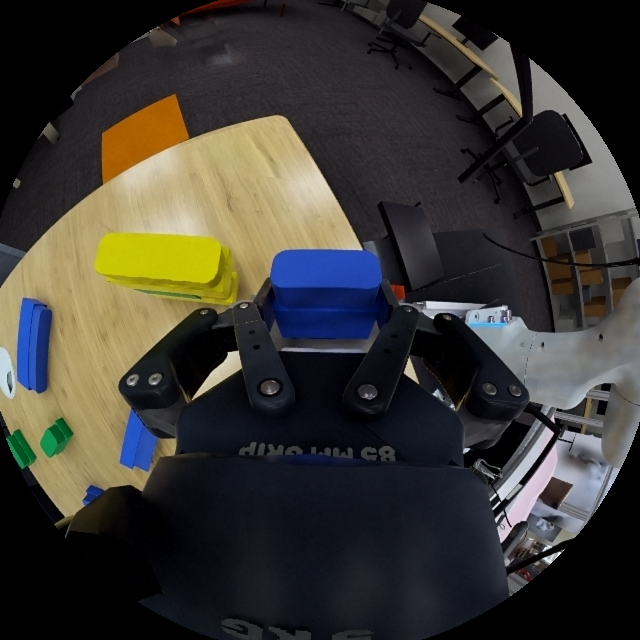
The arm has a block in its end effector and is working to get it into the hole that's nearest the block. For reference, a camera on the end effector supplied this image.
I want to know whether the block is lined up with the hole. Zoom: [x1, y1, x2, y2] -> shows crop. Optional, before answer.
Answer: [240, 230, 400, 390]
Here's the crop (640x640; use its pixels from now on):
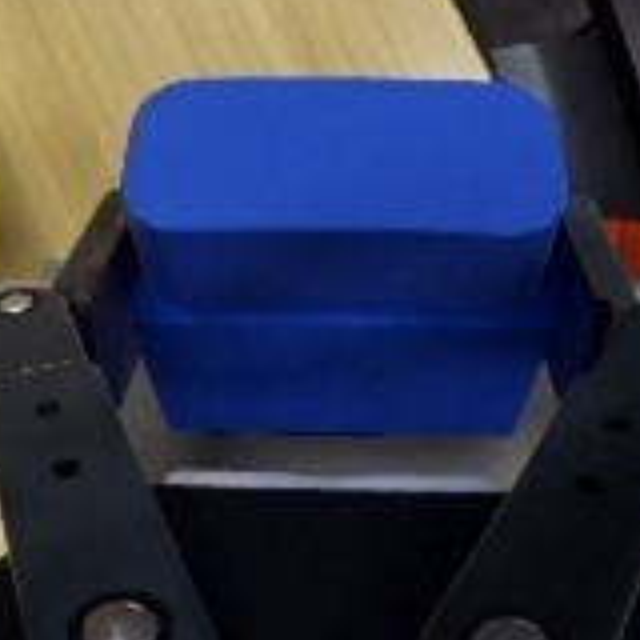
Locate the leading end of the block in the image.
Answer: (342, 357)
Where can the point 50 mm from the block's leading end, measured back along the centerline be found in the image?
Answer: (343, 186)
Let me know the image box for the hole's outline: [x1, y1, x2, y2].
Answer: [164, 287, 516, 437]
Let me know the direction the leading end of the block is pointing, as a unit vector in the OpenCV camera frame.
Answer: [0.02, 0.48, 0.88]
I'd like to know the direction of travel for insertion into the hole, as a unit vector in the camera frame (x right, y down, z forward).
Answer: [0.00, 0.53, 0.85]
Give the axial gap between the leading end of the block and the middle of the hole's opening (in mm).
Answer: 6.2 mm
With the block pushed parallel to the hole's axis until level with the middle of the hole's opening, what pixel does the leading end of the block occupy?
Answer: (341, 374)
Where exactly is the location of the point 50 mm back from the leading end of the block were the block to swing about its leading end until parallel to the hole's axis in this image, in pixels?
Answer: (347, 170)
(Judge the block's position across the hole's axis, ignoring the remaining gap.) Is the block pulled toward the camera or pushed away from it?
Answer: pulled
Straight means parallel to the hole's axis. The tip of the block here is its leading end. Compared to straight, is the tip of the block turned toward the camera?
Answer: No
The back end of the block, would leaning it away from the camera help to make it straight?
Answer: Yes
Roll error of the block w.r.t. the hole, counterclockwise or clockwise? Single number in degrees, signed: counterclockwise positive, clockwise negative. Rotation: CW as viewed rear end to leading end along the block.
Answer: 0
